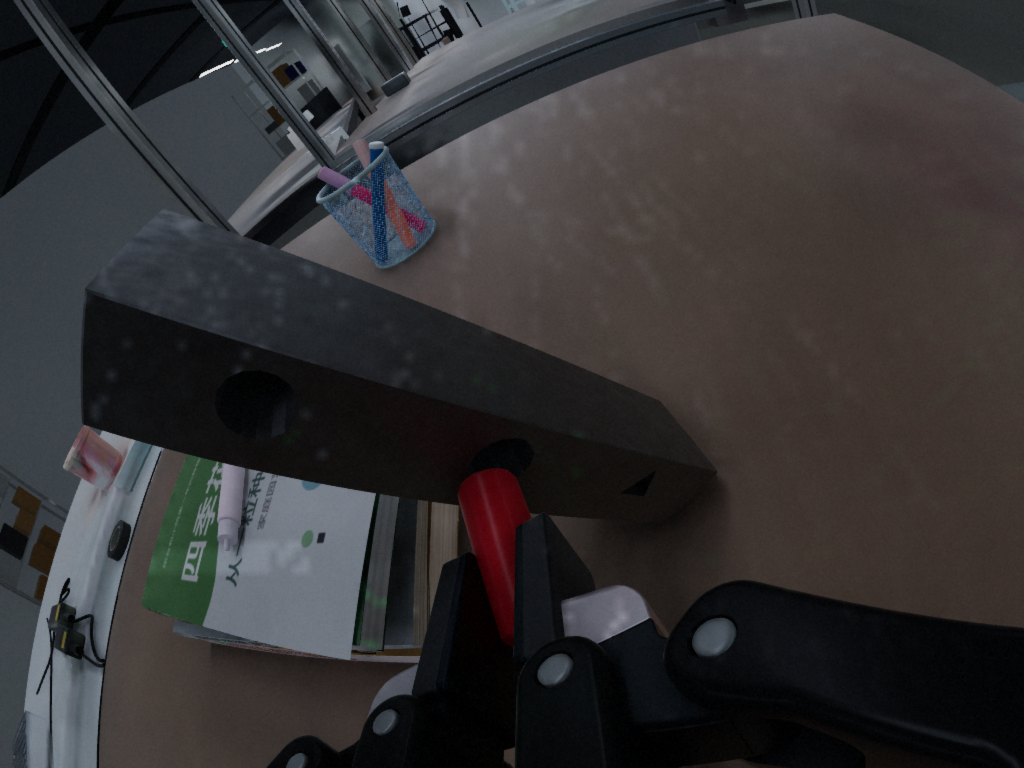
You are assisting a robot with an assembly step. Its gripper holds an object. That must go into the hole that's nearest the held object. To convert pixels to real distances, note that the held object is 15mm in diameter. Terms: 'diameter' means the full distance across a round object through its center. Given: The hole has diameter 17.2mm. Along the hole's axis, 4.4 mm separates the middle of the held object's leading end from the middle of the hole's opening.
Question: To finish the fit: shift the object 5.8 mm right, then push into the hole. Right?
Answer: No. Swing the object's back end 3° right, pivoting on its leading end. Then make that move, and guide it straight in.
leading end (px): (486, 485)
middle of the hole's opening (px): (502, 462)
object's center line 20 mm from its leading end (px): (509, 555)
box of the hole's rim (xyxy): [468, 438, 534, 484]
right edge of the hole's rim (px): (534, 449)
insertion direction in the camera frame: [-0.34, -0.61, 0.71]
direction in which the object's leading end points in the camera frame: [-0.29, -0.64, 0.71]
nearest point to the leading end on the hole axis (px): (508, 475)
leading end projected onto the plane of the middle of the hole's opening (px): (480, 471)
